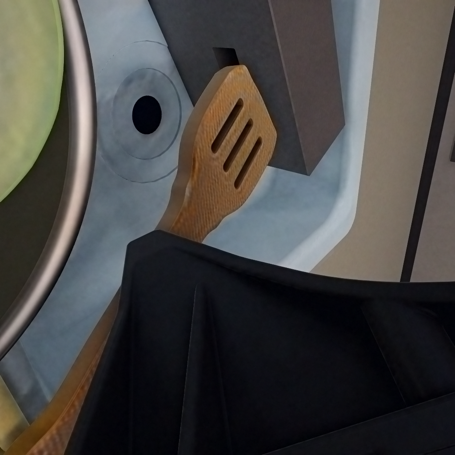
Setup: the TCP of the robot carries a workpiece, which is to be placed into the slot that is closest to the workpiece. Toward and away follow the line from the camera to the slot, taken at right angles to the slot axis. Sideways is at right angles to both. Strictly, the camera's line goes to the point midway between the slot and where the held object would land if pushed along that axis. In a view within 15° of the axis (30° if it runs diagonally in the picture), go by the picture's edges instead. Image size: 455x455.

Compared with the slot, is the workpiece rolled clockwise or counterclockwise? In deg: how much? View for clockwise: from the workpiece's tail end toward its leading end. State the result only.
4.7° counterclockwise
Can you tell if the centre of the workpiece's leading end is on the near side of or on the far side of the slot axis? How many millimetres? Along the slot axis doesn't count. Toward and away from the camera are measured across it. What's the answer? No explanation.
22.8 mm to the near side
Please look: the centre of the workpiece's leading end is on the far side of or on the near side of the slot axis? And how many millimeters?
22.8 mm to the near side
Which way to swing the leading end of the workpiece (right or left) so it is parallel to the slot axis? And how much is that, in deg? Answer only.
8.6° right
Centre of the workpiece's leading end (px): (256, 101)
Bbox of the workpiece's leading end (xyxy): [231, 62, 278, 133]
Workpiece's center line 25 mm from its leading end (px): (230, 146)
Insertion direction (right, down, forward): [0.56, -0.74, 0.38]
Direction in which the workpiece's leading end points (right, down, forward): [0.42, -0.82, 0.39]
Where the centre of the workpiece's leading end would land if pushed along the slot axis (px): (273, 81)
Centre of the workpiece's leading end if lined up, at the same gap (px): (223, 114)
